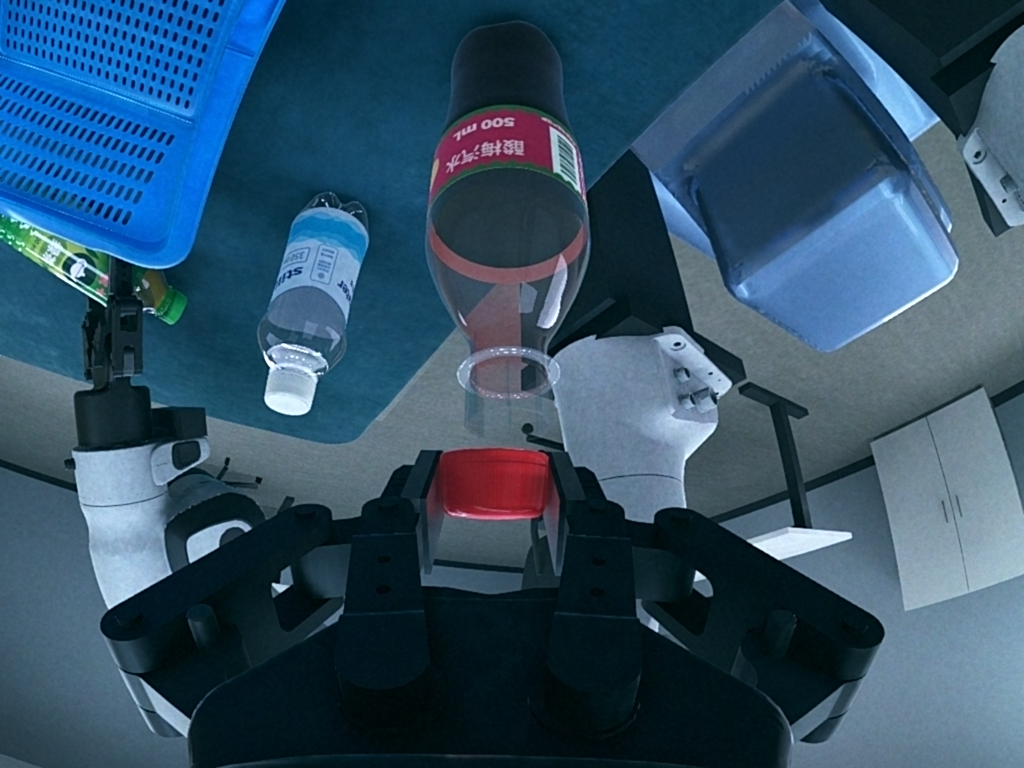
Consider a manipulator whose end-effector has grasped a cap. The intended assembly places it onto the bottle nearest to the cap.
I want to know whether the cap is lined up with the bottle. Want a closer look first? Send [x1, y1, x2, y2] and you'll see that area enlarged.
[400, 380, 610, 590]
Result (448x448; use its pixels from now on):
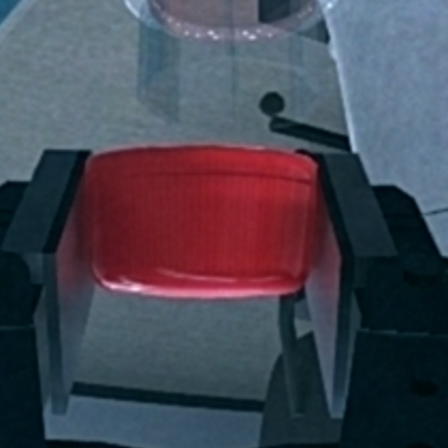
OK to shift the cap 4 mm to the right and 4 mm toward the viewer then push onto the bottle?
No. Tilt the cap's tail end 13° toward the viewer, pivoting on its leading end. Then make that move, and guide it straight on.
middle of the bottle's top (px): x=233, y=98
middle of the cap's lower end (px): x=201, y=162
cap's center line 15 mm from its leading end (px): x=200, y=271
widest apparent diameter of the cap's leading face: 231 px
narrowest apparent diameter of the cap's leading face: 34 px
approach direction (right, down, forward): [-0.01, -0.87, 0.49]
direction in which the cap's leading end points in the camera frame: [0.00, -0.96, 0.28]
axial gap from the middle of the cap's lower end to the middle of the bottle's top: 8 mm
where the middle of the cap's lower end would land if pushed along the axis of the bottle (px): x=201, y=110
